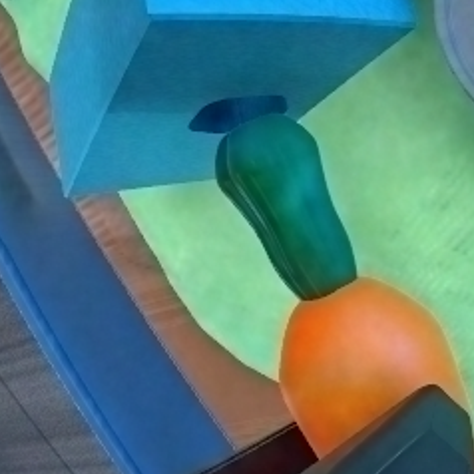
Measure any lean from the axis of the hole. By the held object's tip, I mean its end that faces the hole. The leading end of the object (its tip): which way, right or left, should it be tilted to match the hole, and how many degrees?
Right, 13°

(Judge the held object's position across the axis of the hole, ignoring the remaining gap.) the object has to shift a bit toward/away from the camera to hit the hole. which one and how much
away, 11 mm

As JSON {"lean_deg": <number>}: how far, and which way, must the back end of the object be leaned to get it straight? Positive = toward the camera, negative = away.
{"lean_deg": 10}

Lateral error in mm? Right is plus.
1 mm
